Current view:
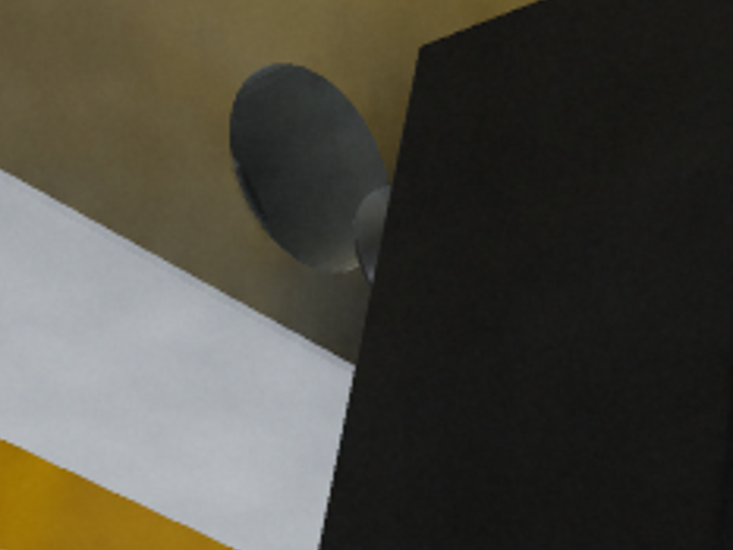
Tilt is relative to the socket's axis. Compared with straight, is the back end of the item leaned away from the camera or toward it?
Away from the camera
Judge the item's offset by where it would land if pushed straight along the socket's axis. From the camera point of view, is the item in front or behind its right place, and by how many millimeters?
Behind, 1.3 mm
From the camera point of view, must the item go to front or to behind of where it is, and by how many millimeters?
To front, 1.3 mm
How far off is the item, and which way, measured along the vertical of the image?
8.2 mm toward the bottom
